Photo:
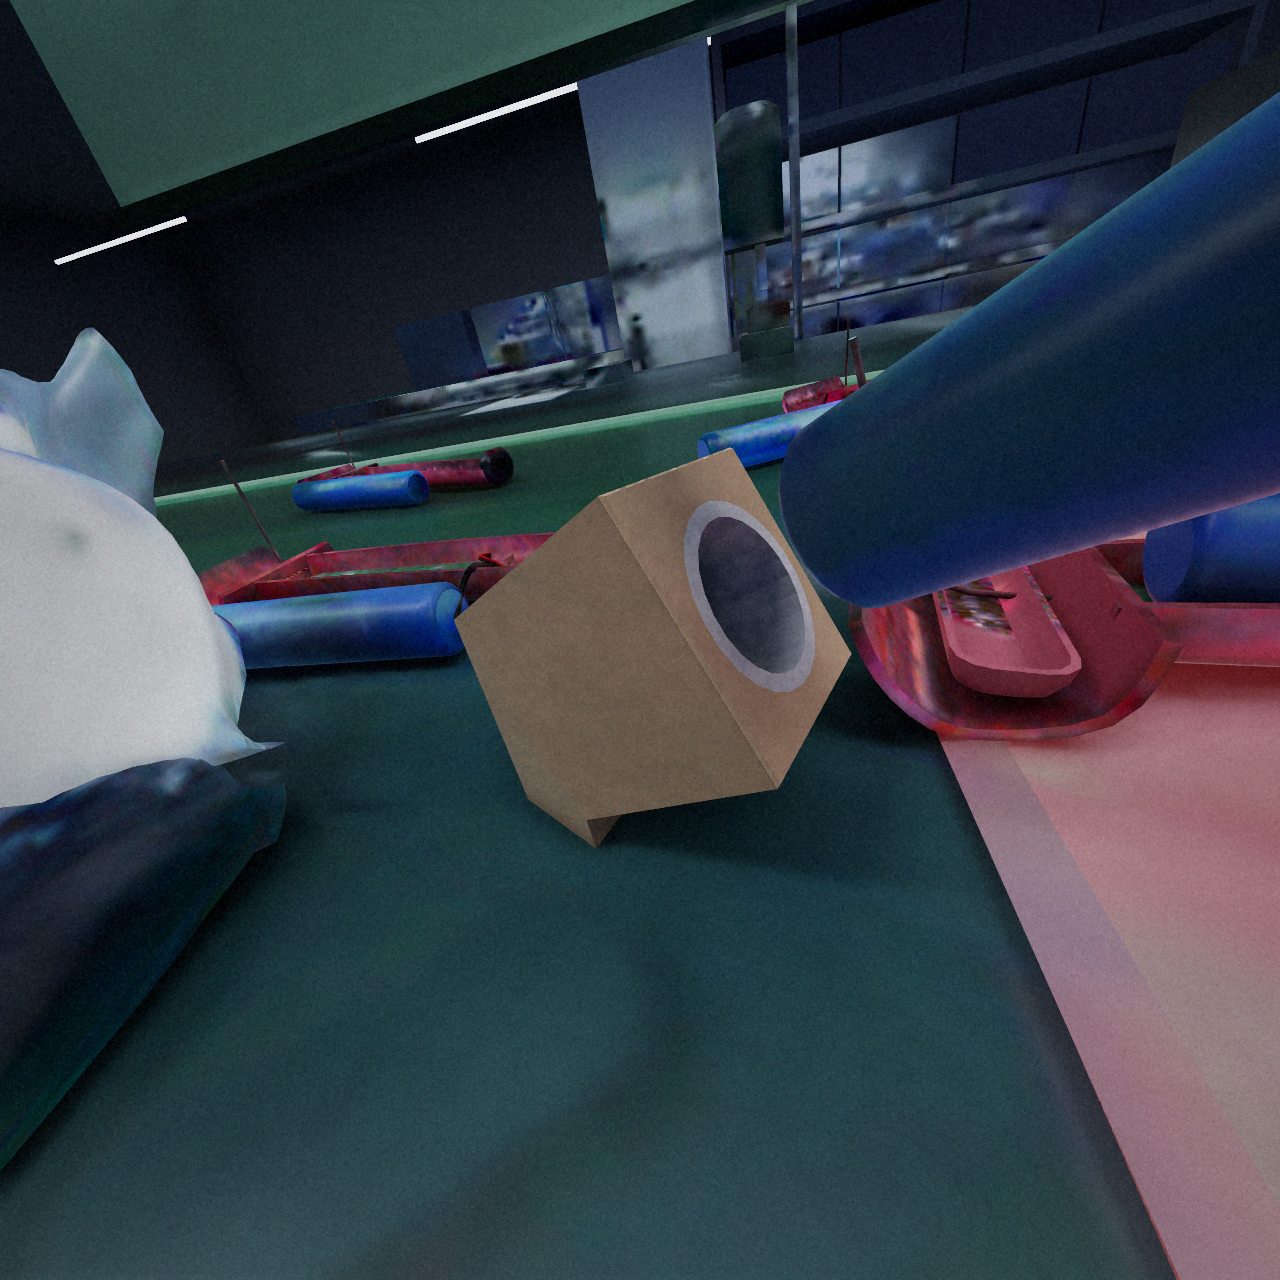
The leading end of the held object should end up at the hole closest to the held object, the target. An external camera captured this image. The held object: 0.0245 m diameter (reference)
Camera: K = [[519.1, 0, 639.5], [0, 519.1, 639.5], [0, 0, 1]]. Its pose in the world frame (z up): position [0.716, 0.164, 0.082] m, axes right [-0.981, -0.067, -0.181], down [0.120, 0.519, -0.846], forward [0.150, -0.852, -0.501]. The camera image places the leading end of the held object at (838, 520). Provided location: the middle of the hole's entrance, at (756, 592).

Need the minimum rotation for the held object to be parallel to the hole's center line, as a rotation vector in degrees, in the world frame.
[6, -4, 12]
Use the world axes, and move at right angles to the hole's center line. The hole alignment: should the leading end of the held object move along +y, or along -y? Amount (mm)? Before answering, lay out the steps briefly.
Move down in the image ≈ 3.8 mm, along [-0.34, 0.43, -0.84]
Move farther from the camera ≈ 1.0 mm, along [-0.52, -0.83, -0.22]
y: 3.8 × 0.43 + 1.0 × -0.83 = 0.8 mm
=> 0.8 mm +y
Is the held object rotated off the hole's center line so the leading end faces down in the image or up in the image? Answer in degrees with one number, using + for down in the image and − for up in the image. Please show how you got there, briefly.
Leading end at (838, 520)
30 mm back along its center line: (1144, 374)
If it were straight, that would be at (1141, 360)
The difference has a component of 15.4 px down in the image
At about 11.61 px/mm, that's 15.4 / 11.61 = 1.3 mm
Its tail end leans asin(1.3 / 30) = 2° that way, so its leading end points up in the image
=> -2
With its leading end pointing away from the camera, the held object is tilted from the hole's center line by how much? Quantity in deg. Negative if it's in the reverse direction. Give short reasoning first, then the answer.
If it were straight, the held object would be seen about 71° from end-on
It's seen about 57° from end-on
Its tail end leans 71 - 57 = 14° closer to the camera, so its leading end points farther from the camera
=> 14
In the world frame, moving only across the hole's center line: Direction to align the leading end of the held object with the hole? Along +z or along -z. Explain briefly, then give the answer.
Move down in the image ≈ 3.8 mm, along [-0.34, 0.43, -0.84]
Move farther from the camera ≈ 1.0 mm, along [-0.52, -0.83, -0.22]
z: 3.8 × -0.84 + 1.0 × -0.22 = -3.4 mm
=> -z
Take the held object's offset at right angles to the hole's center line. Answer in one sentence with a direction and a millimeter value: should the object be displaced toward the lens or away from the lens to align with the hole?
It should be displaced 1.0 mm away from the lens.
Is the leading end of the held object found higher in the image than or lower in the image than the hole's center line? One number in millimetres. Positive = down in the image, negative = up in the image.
-3.8
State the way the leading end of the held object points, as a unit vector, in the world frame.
[0.65, -0.57, -0.50]
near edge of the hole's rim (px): (714, 616)
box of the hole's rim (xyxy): [698, 516, 805, 673]
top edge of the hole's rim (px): (717, 517)
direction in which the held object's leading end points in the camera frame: [-0.51, 0.21, 0.83]
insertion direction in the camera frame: [-0.66, 0.33, 0.68]
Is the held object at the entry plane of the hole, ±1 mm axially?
no
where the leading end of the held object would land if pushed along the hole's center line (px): (741, 571)
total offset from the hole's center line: 3.9 mm
